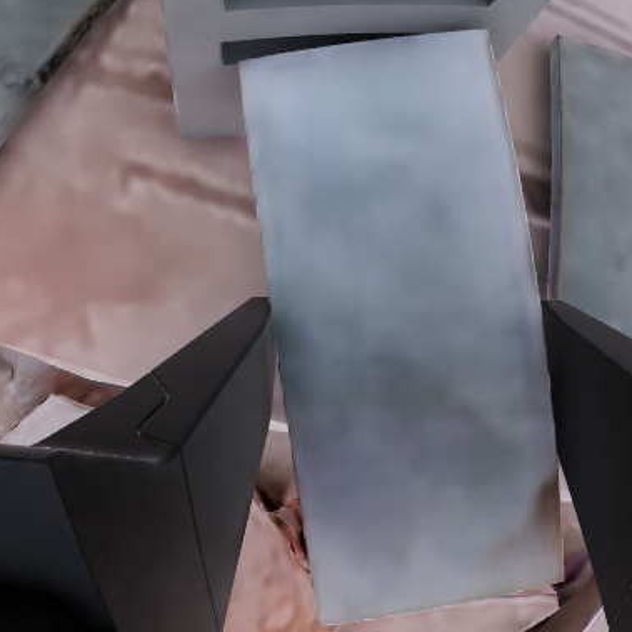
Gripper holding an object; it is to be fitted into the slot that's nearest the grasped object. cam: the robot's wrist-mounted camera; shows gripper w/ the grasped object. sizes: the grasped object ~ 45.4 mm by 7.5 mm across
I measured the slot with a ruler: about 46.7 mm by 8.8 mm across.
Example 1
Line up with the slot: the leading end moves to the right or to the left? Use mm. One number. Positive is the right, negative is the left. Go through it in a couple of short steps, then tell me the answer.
Leading end at (363, 47), slot at (347, 45)
Gap along the axis ≈ 0.9 mm
Pushed straight in, it lands at (362, 43)
Its miss has a component of 15.5 px to the right
Scale that way ≈ 5.46 px/mm
Offset = 15.5 / 5.46 = 2.8 mm
Final answer: -2.8
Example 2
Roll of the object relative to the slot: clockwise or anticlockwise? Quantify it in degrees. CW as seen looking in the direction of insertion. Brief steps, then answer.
Across its leading end, its midline runs from (241, 68) to (483, 32)
Matched to the slot, that would run from (239, 54) to (475, 46)
So it's rolled about 15° anticlockwise
Final answer: anticlockwise, 15°
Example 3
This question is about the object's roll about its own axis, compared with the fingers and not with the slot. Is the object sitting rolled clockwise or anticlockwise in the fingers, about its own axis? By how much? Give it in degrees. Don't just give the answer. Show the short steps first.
Across its leading end, its midline runs from (241, 68) to (483, 32)
Square in the fingers, that would run from (240, 64) to (481, 36)
So it's rolled about 4° anticlockwise
Final answer: anticlockwise, 4°
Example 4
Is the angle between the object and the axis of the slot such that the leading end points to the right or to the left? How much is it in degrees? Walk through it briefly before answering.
Leading end at (363, 47)
50 mm back along its center line: (408, 319)
If it were straight, that would be at (412, 318)
The difference has a component of 3.1 px to the left
At about 6.03 px/mm, that's 3.1 / 6.03 = 0.5 mm
Its back end leans asin(0.5 / 50) = 1° that way, so its leading end points to the right
Final answer: right, 1°
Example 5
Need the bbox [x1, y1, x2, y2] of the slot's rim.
[218, 32, 471, 65]
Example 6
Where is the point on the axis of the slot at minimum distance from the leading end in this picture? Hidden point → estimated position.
(347, 49)
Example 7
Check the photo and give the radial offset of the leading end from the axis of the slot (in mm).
2.8 mm
